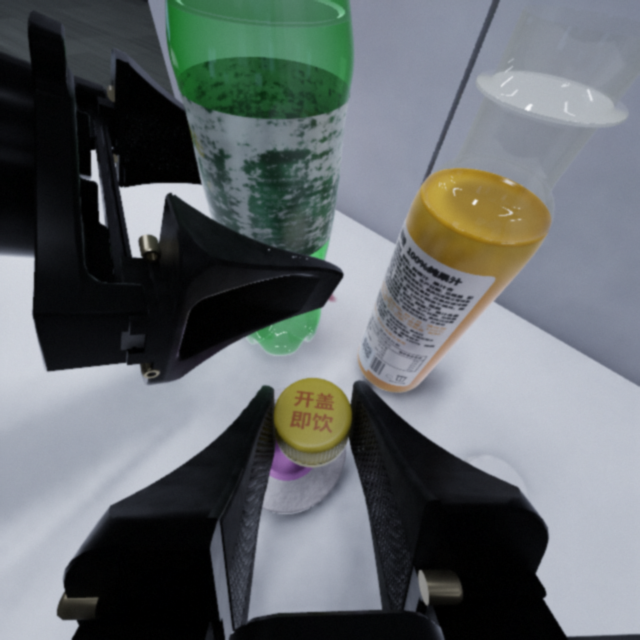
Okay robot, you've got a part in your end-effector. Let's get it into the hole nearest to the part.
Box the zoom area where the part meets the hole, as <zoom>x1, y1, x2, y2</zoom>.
<zoom>220, 360, 380, 520</zoom>
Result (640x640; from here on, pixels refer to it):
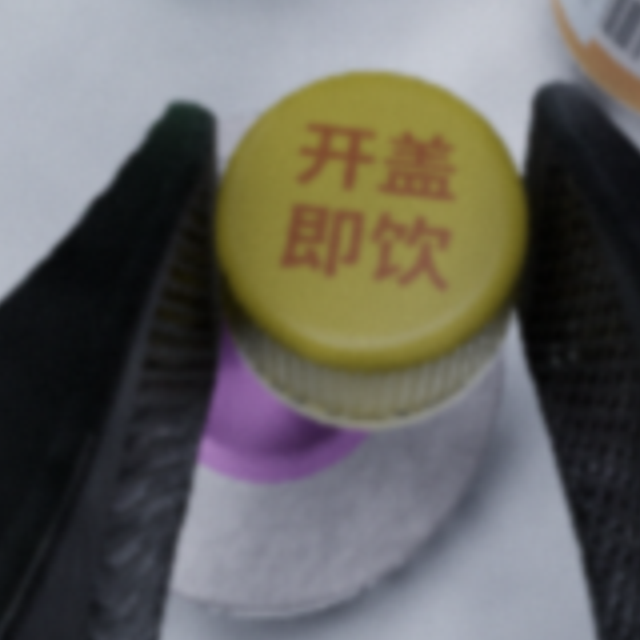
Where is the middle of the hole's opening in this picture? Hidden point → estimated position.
[274, 333]
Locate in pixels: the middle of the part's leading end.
[369, 272]
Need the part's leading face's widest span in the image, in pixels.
295
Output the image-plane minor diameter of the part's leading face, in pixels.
291
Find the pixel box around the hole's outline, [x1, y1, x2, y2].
[162, 221, 384, 457]
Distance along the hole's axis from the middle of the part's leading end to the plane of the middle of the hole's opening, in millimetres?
Hard to tell from nearly end-on: about 54 to 74 mm. A side view would settle it.
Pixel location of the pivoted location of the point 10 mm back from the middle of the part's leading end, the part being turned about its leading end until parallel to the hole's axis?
[374, 244]
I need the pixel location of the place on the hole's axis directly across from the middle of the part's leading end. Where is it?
[265, 210]
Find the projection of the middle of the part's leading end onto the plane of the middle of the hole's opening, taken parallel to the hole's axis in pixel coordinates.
[349, 379]
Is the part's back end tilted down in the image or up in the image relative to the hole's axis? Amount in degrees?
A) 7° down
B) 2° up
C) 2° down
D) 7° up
D
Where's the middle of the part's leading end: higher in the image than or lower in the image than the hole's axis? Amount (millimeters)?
6.2 mm lower
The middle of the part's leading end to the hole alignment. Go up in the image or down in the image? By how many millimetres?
6.2 mm up
